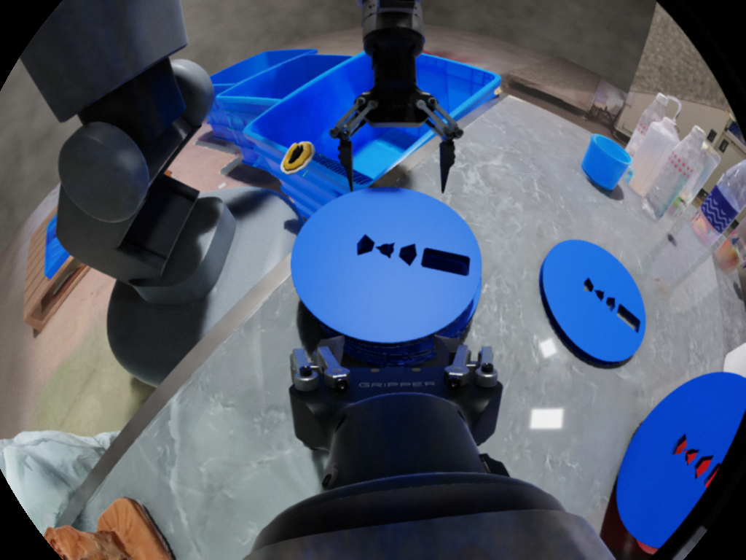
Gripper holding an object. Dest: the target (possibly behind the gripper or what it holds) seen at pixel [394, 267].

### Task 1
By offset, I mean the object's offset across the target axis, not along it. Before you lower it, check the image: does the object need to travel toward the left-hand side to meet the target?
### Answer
No
